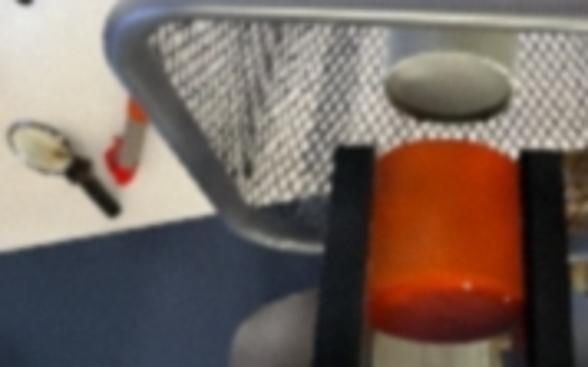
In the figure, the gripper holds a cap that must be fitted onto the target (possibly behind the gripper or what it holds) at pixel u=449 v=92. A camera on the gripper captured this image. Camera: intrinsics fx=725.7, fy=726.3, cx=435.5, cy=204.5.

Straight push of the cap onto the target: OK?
No. Swing the cap's tail end 6° away from the camera, pivoting on its leading end. Shift the cap 4.2 mm towards the camera. Then guide it straight on.
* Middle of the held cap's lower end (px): [445, 182]
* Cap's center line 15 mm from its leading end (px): [443, 262]
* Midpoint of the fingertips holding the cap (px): [445, 169]
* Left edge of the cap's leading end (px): [366, 180]
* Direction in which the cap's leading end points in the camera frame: [0.03, -0.87, 0.50]
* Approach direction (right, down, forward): [0.04, -0.92, 0.40]
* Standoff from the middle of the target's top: 15.4 mm
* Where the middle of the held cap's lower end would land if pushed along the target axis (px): [448, 105]
